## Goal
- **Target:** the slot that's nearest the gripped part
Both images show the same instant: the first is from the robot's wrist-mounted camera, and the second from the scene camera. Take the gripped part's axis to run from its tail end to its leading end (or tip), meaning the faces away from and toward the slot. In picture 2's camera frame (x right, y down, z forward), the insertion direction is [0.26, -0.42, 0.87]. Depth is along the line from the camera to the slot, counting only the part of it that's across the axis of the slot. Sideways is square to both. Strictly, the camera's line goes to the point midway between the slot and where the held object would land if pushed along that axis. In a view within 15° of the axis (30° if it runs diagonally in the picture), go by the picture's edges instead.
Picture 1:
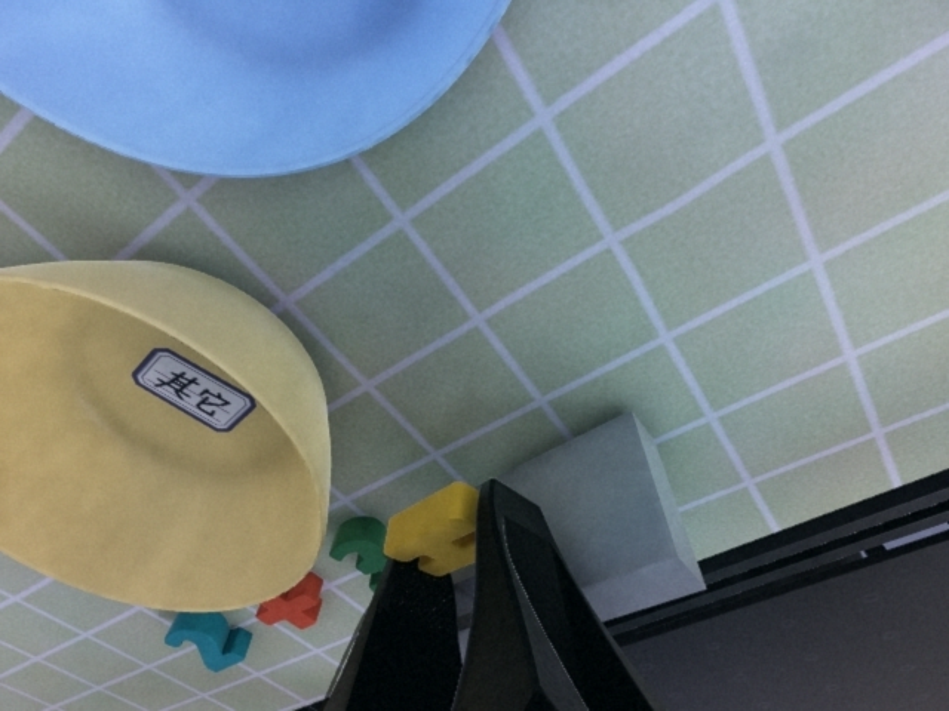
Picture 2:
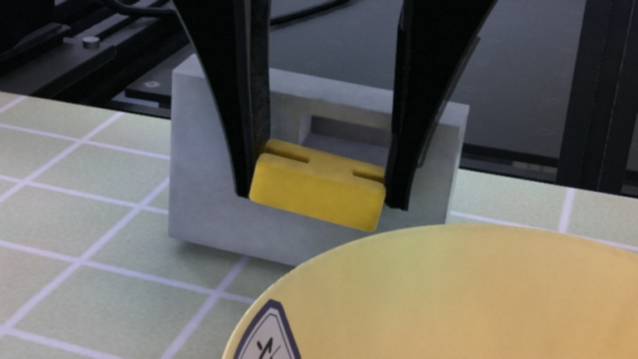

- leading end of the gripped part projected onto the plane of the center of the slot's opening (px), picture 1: [507, 571]
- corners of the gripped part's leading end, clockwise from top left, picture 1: [442, 543], [516, 509], [516, 546], [438, 578]
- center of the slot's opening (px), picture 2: [357, 143]

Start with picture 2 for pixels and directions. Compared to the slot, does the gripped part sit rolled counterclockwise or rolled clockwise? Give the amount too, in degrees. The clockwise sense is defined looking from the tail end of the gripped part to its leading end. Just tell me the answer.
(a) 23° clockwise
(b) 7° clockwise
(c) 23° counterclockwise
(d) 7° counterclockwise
b

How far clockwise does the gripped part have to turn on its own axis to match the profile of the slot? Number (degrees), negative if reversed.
-7
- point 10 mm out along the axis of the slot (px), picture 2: [349, 157]
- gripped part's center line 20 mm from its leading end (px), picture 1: [424, 521]
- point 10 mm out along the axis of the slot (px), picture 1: [474, 569]
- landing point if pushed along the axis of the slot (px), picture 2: [338, 148]
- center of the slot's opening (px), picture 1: [494, 585]
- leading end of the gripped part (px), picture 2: [324, 170]

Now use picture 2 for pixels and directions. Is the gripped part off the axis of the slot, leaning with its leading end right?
no

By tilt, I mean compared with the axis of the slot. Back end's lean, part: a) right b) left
a
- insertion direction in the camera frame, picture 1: [0.62, 0.68, 0.40]

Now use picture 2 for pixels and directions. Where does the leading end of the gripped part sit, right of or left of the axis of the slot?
left
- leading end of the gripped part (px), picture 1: [476, 545]

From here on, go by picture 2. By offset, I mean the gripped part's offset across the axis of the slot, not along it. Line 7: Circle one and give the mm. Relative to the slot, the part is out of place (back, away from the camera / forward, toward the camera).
Back, away from the camera, 4.5 mm

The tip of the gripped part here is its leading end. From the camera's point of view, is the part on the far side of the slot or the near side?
The far side

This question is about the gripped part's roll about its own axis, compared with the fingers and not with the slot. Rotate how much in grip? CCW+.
+11°

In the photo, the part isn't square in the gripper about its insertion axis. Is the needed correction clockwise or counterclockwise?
Counterclockwise
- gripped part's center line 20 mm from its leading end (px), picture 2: [317, 194]

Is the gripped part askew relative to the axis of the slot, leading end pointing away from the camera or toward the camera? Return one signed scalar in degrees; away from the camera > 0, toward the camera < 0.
+11
